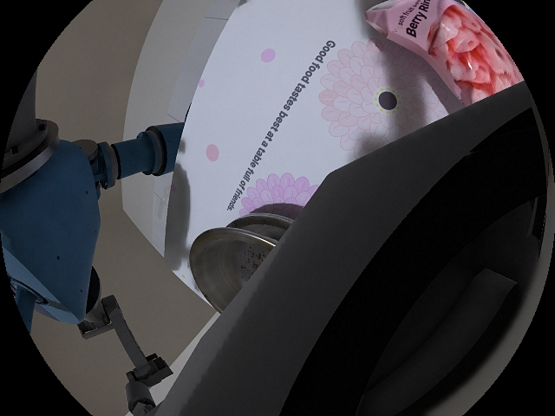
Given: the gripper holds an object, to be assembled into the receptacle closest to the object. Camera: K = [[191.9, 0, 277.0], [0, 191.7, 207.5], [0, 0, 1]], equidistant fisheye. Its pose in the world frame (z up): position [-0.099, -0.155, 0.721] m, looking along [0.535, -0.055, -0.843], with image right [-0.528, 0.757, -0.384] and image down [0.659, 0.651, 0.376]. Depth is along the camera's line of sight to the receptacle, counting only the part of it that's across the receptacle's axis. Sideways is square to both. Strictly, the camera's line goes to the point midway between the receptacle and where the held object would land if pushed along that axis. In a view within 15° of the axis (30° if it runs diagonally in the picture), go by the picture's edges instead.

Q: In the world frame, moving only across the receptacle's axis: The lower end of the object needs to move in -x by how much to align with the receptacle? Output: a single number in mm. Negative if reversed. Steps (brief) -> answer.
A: Move right ≈ 7.0 mm, along [-0.19, 0.98, 0.00]
Move away from the camera ≈ 7.5 mm, along [0.98, 0.19, 0.00]
x: 7.0 × -0.19 + 7.5 × 0.98 = 6.0 mm
Final answer: -6.0

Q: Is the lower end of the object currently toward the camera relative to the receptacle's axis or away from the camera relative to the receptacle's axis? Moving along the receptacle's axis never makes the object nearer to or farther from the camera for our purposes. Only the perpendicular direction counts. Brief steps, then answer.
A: Leading end at (269, 272), receptacle at (272, 277)
Gap along the axis ≈ 1.3 mm
Pushed straight in, it lands at (269, 271)
Its miss has a component of 3.5 px toward the camera
Scale that way ≈ 0.48 px/mm
Offset = 3.5 / 0.48 = 7.3 mm
Final answer: Toward

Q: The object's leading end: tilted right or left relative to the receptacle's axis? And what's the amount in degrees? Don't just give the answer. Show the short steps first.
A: Leading end at (269, 272)
10 mm back along its center line: (266, 276)
If it were straight, that would be at (266, 276)
The difference has a component of 0.1 px right
At about 0.77 px/mm, that's 0.1 / 0.77 = 0.1 mm
Its rear end leans asin(0.1 / 10) = 1° that way, so its leading end points left
Final answer: 1° left

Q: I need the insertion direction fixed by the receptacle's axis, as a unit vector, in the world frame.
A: [0.00, 0.00, -1.00]

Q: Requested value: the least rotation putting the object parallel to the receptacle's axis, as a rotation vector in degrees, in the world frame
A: [0, 0, 0]
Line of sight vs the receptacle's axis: 50°
